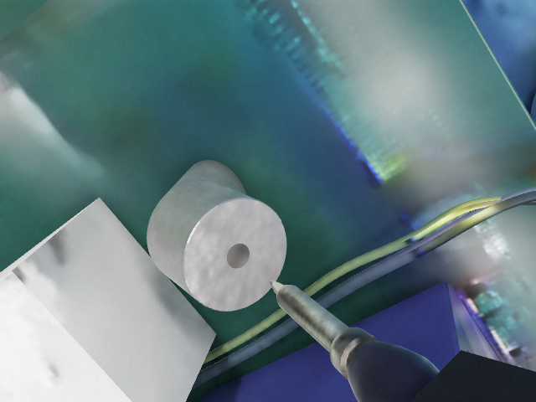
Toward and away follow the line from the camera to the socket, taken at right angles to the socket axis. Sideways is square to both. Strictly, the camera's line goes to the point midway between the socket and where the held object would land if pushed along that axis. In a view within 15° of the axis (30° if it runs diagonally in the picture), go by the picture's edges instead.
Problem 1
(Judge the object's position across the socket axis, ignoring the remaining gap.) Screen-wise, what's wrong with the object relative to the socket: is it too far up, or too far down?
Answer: It's too far down on the screen.
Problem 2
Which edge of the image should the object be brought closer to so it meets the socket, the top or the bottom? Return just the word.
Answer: top
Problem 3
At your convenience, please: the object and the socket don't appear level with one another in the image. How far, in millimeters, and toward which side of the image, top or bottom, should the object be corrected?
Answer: Toward the top, 1.9 mm
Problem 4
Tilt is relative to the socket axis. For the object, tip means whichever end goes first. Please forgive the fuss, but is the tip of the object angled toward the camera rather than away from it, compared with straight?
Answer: No
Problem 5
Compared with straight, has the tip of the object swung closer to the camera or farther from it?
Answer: farther
